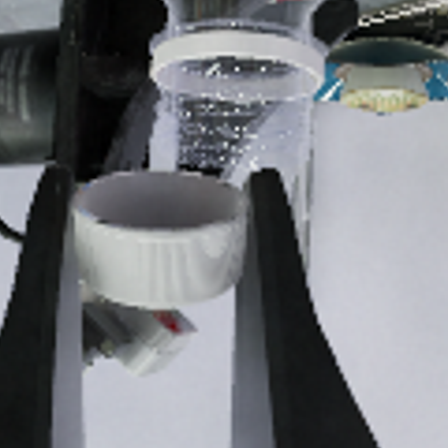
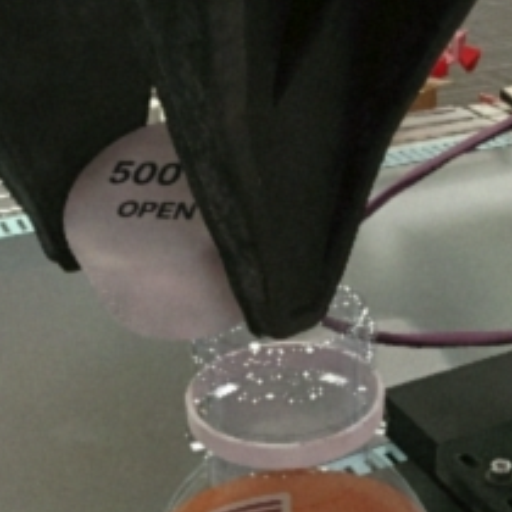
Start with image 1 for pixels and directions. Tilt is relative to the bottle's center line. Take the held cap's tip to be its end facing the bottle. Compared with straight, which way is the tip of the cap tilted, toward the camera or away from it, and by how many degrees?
Toward the camera, 27°
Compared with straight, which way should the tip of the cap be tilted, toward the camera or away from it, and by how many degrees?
Away from the camera, 27°
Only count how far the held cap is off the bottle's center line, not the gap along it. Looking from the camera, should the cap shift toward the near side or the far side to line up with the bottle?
Near side
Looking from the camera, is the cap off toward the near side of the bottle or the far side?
Far side
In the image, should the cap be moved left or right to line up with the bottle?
Right
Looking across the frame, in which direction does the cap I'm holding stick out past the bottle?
To the left.
